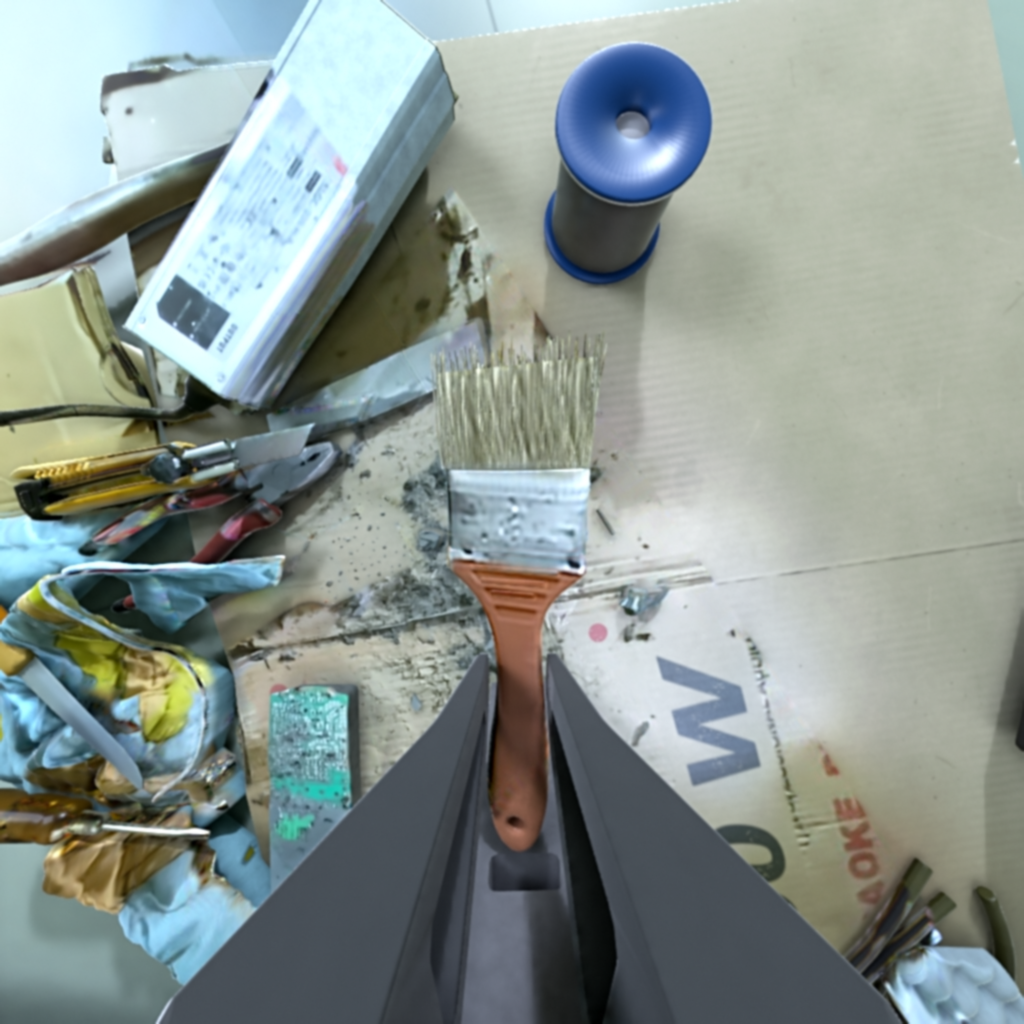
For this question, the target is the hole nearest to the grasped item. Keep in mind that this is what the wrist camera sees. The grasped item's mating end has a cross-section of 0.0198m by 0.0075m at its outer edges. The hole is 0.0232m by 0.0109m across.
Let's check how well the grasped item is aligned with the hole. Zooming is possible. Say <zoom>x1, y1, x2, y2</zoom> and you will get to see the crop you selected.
<zoom>300, 550, 710, 960</zoom>
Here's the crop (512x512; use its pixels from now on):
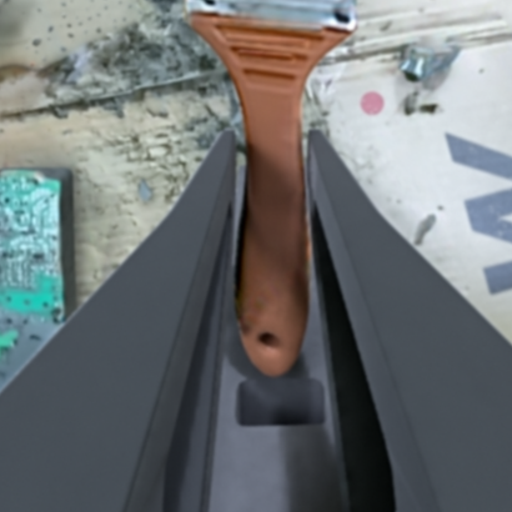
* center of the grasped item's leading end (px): [272, 363]
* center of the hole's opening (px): [280, 401]
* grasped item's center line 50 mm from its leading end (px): [270, 200]
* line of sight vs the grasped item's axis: 35°
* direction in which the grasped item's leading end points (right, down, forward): [0.01, 0.98, 0.17]
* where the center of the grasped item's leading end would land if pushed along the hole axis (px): [272, 380]

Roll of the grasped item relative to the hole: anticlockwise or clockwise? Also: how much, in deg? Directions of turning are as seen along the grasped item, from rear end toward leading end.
clockwise, 13°

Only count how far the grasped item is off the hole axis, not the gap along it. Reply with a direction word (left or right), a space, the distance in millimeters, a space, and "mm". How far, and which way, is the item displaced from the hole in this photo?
left 2.0 mm

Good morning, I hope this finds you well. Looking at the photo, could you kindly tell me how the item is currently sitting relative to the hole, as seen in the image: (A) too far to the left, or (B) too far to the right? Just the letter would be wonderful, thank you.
A

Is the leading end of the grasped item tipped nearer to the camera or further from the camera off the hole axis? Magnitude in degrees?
further, 10°

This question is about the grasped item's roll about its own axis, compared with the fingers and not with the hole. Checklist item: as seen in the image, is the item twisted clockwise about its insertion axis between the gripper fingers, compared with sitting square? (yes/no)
Yes

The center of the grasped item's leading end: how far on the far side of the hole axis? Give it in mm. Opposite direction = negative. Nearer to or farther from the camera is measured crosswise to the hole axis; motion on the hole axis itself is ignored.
+5.2
